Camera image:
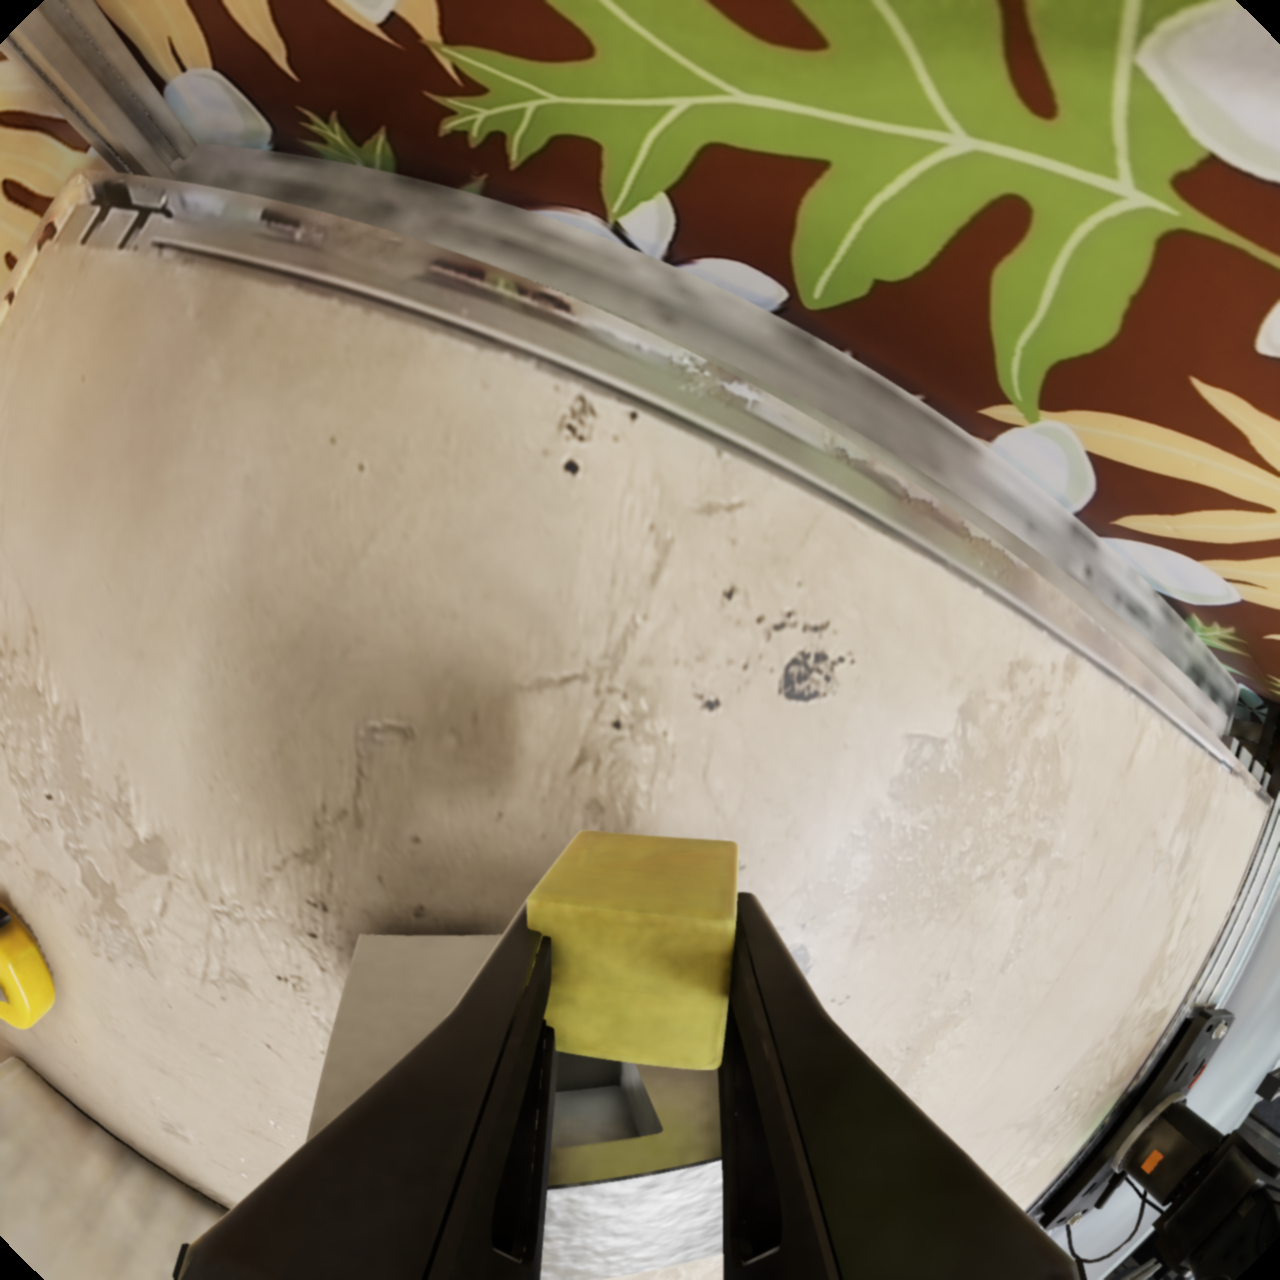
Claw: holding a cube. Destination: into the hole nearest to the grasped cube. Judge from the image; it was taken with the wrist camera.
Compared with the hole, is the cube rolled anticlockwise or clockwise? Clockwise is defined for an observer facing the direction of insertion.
clockwise
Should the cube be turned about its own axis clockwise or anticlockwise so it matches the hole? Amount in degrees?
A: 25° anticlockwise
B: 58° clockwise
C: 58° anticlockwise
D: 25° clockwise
A
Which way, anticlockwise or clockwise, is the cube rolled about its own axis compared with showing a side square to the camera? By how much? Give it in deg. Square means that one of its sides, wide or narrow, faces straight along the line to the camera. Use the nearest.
clockwise, 9°
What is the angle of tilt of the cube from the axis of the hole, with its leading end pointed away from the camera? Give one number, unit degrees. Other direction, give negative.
0
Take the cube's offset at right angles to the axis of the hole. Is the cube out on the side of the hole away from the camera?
Yes
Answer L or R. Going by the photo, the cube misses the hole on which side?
R
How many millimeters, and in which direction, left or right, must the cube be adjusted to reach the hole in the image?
14.6 mm, left
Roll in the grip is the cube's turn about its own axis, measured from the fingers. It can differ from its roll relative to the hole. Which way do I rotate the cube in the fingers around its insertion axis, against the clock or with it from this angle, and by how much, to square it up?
Against the clock, 10°
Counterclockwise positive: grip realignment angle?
+10°
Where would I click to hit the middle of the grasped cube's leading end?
(641, 1011)
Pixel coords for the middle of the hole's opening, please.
(561, 1087)
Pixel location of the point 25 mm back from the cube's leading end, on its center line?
(644, 893)
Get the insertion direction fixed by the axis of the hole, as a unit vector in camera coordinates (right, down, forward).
[-0.03, 1.00, 0.06]
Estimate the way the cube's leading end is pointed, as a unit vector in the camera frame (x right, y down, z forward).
[-0.02, 1.00, 0.06]
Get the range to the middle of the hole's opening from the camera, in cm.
12.7 cm
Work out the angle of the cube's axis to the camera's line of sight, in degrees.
51°
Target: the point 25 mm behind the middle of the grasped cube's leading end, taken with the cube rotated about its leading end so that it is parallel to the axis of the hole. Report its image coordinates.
(646, 893)
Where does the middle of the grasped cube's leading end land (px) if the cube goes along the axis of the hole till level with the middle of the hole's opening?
(637, 1086)
